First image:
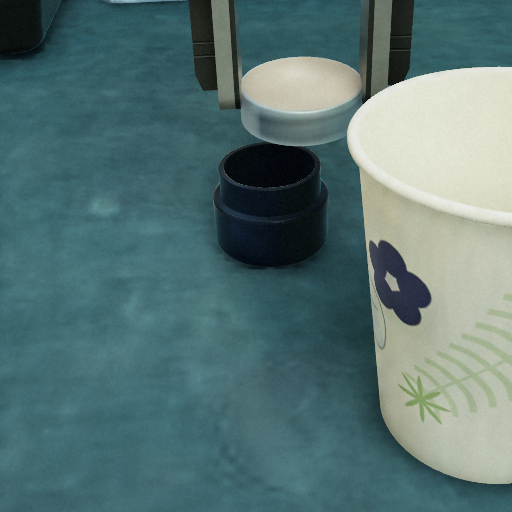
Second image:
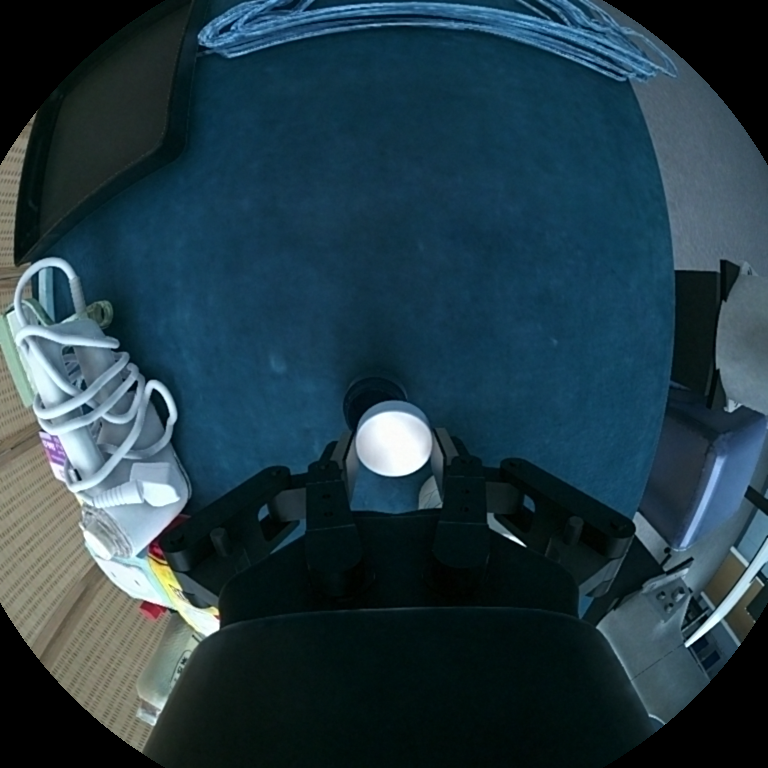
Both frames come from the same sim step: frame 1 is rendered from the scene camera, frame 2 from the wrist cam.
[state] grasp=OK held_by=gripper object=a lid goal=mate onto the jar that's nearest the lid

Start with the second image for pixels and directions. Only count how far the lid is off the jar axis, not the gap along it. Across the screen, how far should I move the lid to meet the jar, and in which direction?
11.6 mm to the left

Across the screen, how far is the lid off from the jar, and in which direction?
11.6 mm to the right

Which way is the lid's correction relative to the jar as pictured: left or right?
Left

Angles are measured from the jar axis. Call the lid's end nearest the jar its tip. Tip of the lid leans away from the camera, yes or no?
No

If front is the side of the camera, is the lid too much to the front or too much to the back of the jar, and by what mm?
Too much to the back, 2.0 mm.
